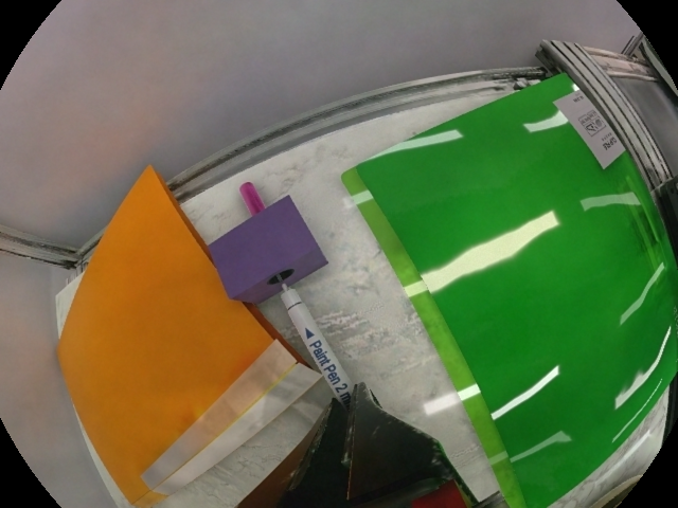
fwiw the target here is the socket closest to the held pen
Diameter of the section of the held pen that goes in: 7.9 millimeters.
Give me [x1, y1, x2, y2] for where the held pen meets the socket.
[230, 240, 340, 350]
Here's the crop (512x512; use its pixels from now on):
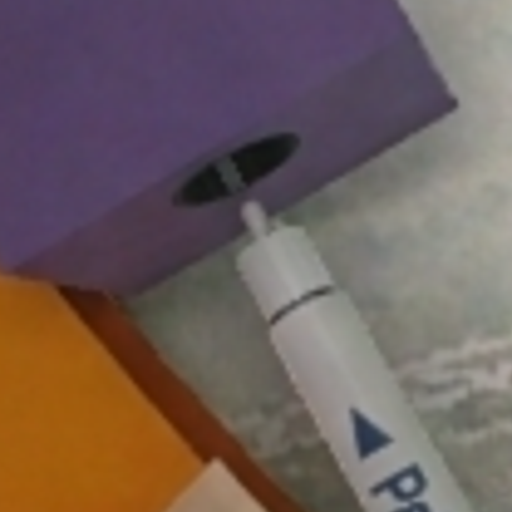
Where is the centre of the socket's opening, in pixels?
[236, 171]
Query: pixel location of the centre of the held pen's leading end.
[247, 202]
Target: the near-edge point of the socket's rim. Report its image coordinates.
[228, 155]
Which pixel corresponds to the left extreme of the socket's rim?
[180, 200]
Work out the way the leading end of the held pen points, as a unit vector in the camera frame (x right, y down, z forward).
[-0.51, -0.79, 0.34]
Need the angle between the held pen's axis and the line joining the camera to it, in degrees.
70
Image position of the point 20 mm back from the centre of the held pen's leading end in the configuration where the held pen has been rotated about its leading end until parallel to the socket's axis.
[334, 366]
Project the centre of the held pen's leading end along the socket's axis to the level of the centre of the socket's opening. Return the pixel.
[232, 173]
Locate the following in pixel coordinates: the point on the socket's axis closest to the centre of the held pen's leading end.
[251, 200]
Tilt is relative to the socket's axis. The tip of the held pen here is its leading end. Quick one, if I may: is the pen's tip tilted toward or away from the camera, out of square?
Away
